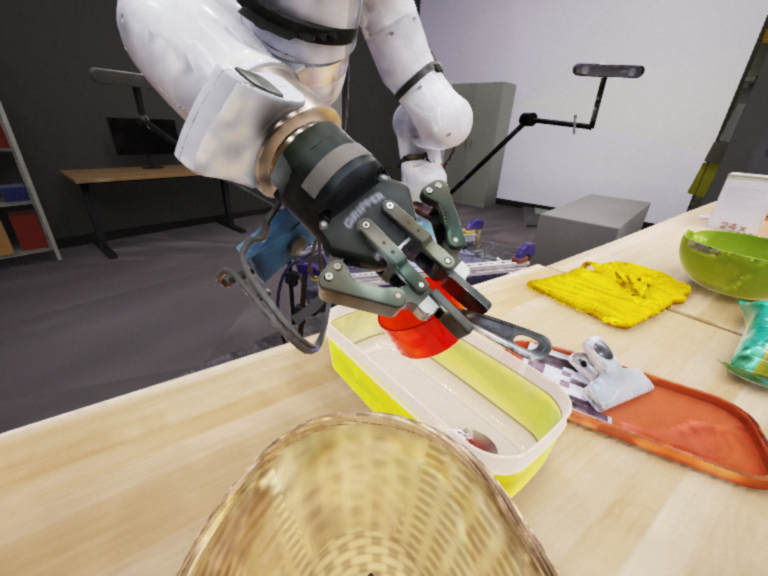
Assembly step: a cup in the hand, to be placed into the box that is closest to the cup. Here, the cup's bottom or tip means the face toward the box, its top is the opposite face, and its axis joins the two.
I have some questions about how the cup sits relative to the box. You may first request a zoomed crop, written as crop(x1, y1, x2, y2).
crop(270, 166, 680, 576)
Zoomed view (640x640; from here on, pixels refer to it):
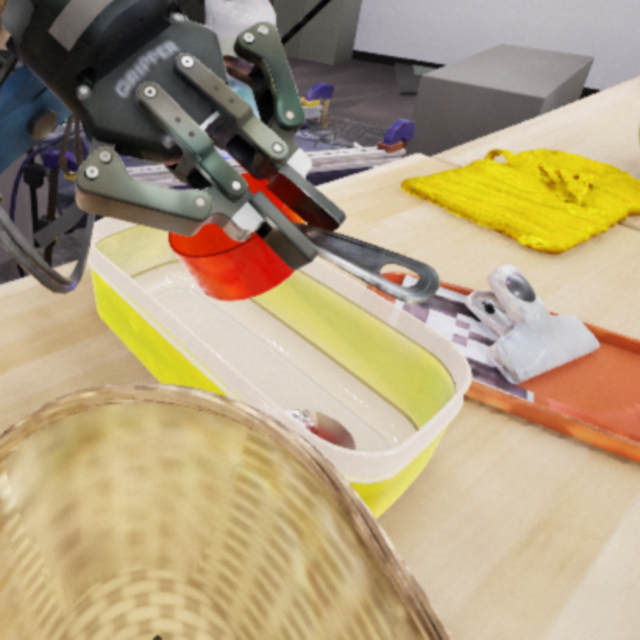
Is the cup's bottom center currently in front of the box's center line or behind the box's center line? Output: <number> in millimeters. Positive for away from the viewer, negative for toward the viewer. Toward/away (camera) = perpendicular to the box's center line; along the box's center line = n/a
-0.2
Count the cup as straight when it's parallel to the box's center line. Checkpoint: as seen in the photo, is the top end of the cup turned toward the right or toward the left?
left
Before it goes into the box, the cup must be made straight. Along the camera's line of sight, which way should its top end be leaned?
Away from the camera
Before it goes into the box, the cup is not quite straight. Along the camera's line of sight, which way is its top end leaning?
Toward the camera
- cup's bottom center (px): x=251, y=256
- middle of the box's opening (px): x=247, y=285
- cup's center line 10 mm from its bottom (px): x=244, y=244
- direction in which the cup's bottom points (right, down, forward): [0.47, 0.77, 0.43]
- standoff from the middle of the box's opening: 20.0 mm
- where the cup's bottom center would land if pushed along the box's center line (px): x=248, y=285
